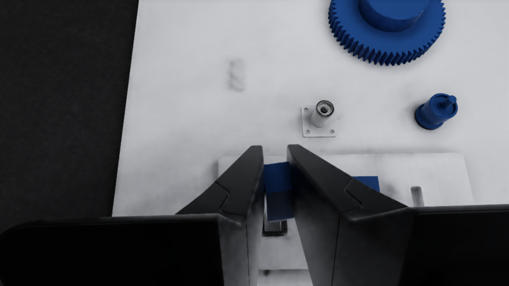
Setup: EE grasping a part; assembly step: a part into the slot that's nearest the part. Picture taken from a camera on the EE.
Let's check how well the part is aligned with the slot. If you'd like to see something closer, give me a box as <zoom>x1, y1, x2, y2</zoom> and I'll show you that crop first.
<zoom>230, 150, 340, 260</zoom>
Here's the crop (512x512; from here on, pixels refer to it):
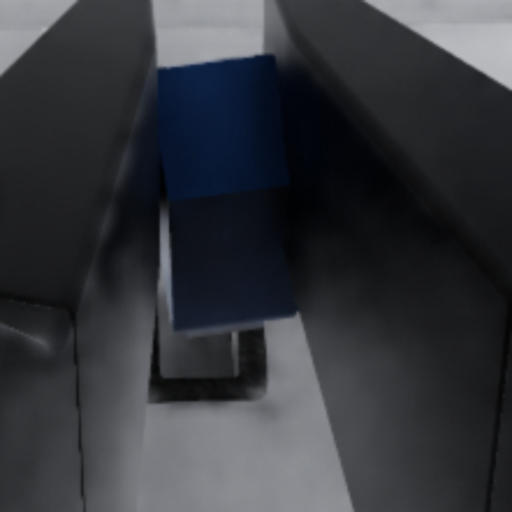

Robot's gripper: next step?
Tilt the part's tail end 7 degrees toward the bottom of the picture, pivoting on its lower end. Turn it 7 degrees clockwise, as seen from its tail end. Move the part 2.1 mm toward the bottom of the picture. Then guide it straight in.

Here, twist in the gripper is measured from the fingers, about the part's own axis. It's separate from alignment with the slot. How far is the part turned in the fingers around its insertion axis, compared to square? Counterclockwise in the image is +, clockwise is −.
6°
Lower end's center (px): (206, 226)
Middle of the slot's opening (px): (196, 273)
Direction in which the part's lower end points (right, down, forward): [0.02, 0.43, 0.90]

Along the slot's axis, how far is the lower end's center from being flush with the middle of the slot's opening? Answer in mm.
Hard to tell from nearly end-on: about 13 to 28 mm. A look from the side would settle it.
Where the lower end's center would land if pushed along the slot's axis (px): (197, 251)
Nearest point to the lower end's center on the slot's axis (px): (206, 251)
